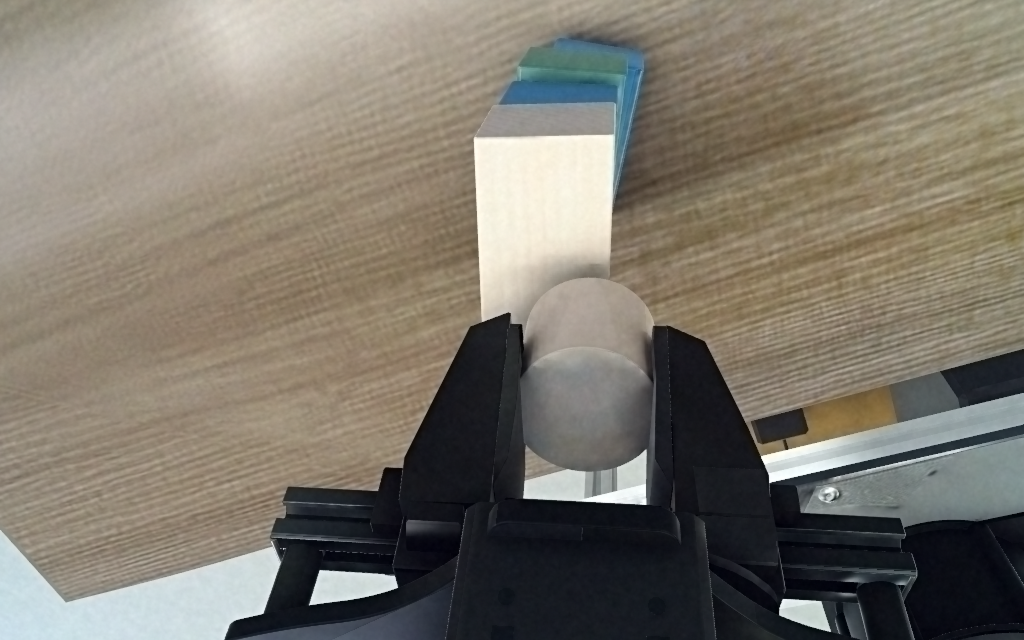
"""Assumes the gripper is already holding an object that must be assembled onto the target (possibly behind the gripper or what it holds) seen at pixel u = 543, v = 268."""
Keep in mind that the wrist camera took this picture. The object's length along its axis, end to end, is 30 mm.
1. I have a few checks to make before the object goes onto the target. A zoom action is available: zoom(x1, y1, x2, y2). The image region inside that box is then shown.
zoom(260, 0, 830, 570)
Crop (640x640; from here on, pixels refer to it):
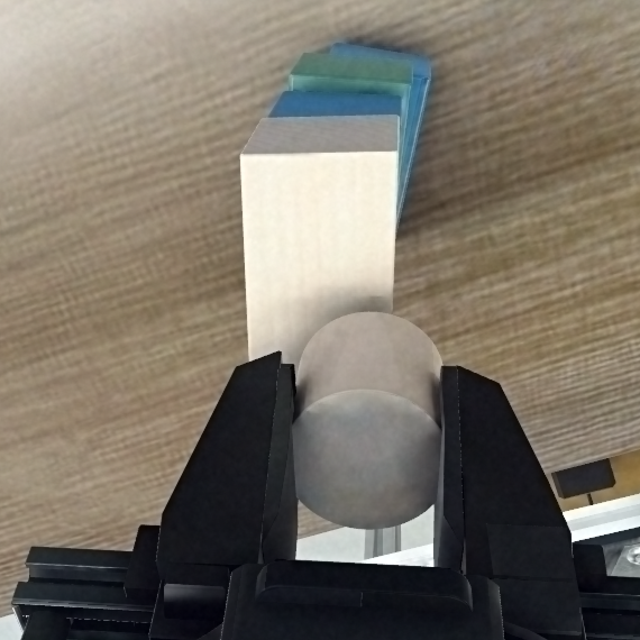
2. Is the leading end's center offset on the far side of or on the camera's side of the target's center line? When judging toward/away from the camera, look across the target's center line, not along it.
Far side
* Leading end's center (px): (370, 376)
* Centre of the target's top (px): (318, 301)
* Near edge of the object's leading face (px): (379, 311)
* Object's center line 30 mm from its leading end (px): (365, 463)
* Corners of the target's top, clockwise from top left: (238, 150), (399, 152), (388, 432), (250, 426)
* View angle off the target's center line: 25 deg
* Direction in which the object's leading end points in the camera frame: [0.12, -0.47, 0.87]
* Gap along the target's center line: 7 mm
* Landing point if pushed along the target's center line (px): (371, 359)
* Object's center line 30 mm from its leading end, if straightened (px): (366, 463)
